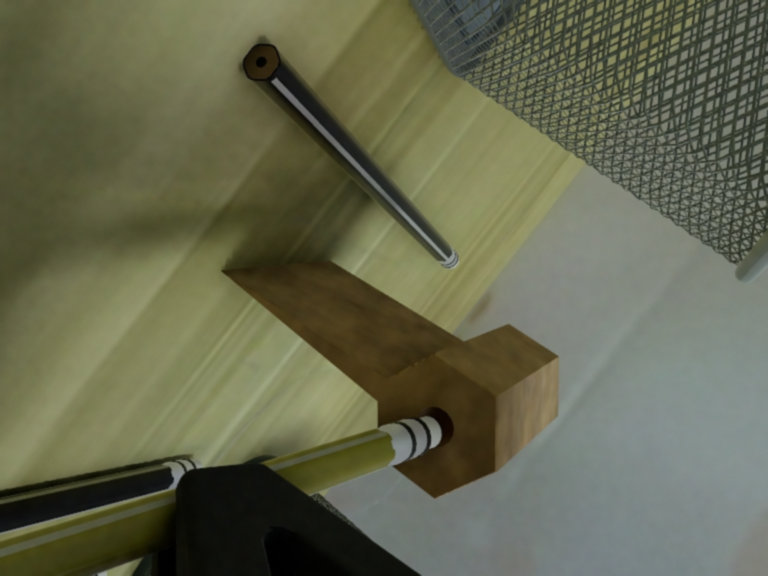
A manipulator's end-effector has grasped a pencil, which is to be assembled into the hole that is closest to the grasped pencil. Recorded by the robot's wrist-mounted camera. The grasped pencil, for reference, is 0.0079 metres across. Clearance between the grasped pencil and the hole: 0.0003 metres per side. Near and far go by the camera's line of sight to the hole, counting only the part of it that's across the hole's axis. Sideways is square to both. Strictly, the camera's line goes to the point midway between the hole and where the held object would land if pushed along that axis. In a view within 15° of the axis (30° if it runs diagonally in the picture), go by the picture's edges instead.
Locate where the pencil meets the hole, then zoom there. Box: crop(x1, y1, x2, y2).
crop(320, 360, 480, 520)
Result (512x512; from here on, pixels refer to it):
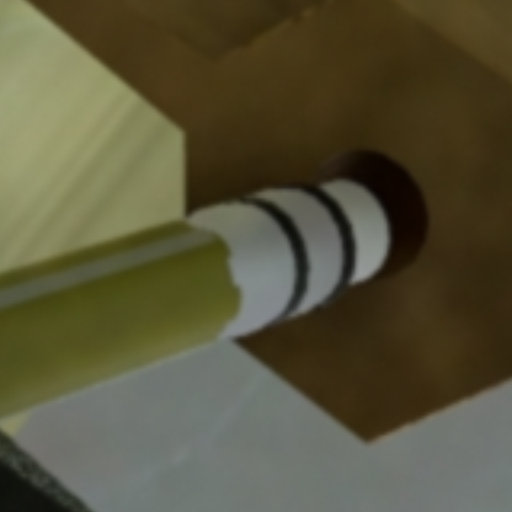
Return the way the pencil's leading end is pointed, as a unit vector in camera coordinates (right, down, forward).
[0.61, -0.05, 0.79]
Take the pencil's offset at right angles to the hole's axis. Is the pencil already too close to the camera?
No
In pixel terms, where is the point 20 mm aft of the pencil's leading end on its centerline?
(160, 292)
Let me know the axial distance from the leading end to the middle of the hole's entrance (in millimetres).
0.7
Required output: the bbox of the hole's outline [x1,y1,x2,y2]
[305, 149, 428, 279]
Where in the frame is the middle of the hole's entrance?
(366, 214)
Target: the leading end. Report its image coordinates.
(352, 228)
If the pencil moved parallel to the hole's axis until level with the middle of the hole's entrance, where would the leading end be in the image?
(356, 226)
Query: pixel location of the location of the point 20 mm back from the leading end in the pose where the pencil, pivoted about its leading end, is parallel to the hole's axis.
(219, 310)
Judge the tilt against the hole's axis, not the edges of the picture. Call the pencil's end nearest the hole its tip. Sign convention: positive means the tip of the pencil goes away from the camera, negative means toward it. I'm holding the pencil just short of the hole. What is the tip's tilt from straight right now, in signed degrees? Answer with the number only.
-9
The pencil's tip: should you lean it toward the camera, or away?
away
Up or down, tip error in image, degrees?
Down 8°
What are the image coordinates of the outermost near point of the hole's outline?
(417, 183)
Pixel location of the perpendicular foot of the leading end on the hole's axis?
(362, 217)
